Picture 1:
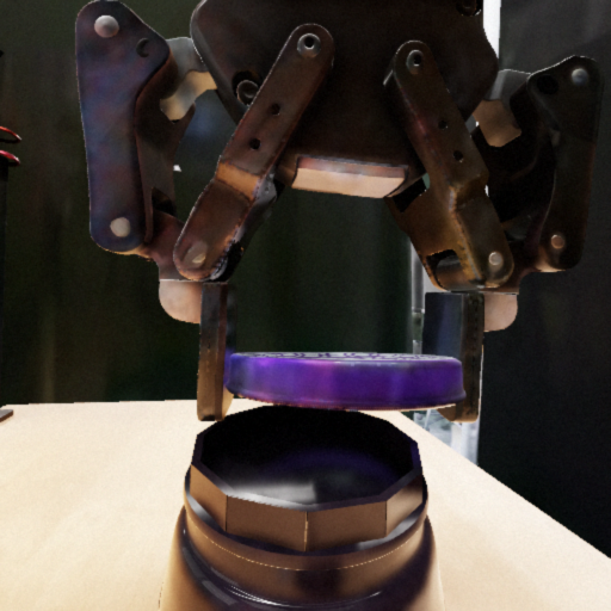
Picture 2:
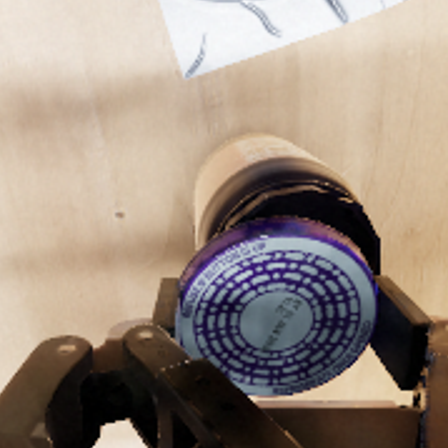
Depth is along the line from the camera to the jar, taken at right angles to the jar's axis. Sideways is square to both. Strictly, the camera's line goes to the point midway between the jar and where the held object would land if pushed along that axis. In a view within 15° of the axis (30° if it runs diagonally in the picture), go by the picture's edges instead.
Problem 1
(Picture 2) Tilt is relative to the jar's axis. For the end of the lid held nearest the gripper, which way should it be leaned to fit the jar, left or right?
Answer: right
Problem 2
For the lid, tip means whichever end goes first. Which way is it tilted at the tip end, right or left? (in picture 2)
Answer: right
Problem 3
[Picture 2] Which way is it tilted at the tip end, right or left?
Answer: right
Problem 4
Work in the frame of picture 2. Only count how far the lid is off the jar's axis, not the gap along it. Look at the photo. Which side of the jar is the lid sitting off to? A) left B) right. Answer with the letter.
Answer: A
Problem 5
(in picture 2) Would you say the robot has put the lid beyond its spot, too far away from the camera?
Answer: Yes
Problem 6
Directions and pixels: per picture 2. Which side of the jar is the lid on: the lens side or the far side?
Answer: the far side
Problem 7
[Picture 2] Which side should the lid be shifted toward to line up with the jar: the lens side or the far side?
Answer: the lens side
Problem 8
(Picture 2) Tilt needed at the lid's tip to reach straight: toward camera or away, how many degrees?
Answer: Away, 7°
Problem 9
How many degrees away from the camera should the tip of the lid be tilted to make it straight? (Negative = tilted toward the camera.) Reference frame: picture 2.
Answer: 7°
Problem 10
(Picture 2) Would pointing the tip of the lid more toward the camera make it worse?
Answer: Yes
